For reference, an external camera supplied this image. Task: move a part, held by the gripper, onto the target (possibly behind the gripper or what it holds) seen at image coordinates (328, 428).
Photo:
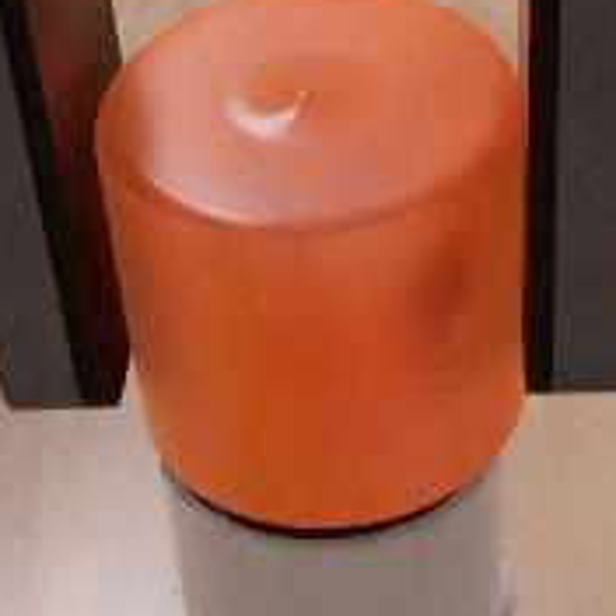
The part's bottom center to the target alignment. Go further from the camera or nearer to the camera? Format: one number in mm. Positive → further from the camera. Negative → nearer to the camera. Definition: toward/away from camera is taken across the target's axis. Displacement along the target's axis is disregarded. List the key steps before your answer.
Bottom at (332, 383), target at (328, 428)
Gap along the axis ≈ 3.8 mm
Pushed straight on, it lands at (335, 425)
Its miss has a component of 3.0 px further from the camera
Scale that way ≈ 8.93 px/mm
Offset = 3.0 / 8.93 = 0.3 mm
Answer: -0.3
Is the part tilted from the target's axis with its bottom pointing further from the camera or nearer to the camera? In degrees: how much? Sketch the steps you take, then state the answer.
If it were straight, the part would be seen about 51° from end-on
It's seen about 45° from end-on
Its upper end leans 51 - 45 = 6° nearer to the camera, so its bottom points further from the camera
Answer: further, 6 deg
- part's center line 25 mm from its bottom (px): (303, 93)
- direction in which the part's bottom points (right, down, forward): [0.12, 0.66, 0.75]
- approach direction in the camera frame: [0.10, 0.73, 0.67]
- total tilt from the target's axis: 6 deg
